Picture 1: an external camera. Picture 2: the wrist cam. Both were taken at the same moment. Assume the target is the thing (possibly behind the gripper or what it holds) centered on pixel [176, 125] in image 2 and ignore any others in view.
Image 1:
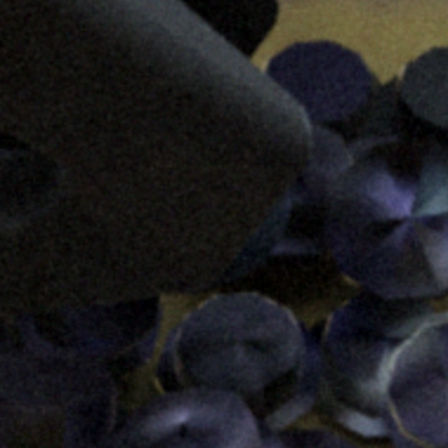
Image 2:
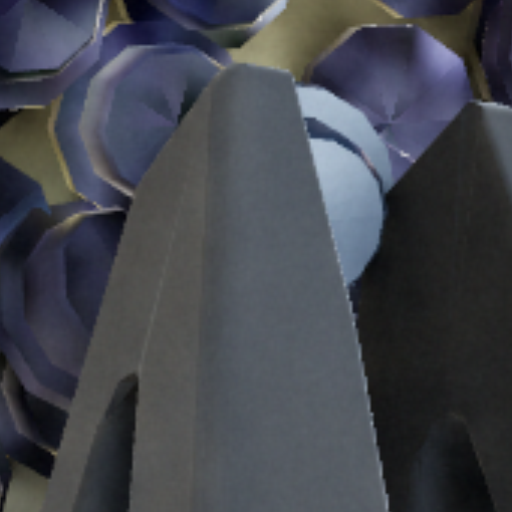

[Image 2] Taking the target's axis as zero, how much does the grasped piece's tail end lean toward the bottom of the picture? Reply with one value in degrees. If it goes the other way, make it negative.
+10.7
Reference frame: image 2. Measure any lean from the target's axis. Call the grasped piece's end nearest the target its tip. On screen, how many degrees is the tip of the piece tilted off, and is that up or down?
10.7°, up
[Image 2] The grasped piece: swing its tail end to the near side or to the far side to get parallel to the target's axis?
far side
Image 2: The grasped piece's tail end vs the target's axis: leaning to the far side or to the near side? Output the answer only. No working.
near side
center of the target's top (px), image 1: [239, 339]
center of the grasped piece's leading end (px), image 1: [196, 218]
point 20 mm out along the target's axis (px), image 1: [234, 171]
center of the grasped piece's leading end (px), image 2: [274, 196]
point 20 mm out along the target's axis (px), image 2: [313, 153]
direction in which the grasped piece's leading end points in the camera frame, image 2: [-0.32, -0.14, 0.94]
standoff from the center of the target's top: 15.7 mm
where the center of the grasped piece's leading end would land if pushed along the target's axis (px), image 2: [170, 169]
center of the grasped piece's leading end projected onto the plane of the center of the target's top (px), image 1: [203, 346]
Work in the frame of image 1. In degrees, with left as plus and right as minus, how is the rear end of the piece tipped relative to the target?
+10.8°
